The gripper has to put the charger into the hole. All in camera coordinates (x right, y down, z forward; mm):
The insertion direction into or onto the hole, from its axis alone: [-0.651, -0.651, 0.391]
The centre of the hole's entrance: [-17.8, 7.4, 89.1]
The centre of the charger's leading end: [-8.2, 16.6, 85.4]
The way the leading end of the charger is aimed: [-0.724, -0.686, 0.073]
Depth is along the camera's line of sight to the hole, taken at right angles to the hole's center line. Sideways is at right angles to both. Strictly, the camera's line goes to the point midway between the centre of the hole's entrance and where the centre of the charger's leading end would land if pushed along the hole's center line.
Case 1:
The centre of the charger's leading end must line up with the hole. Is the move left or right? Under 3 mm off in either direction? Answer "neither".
neither
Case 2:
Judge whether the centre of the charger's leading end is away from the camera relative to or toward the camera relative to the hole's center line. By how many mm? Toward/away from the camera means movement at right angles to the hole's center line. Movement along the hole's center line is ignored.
1.7 mm away
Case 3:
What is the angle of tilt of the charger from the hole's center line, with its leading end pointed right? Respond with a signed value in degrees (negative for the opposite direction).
-6
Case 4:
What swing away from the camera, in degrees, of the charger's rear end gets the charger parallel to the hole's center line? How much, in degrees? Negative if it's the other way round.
-18
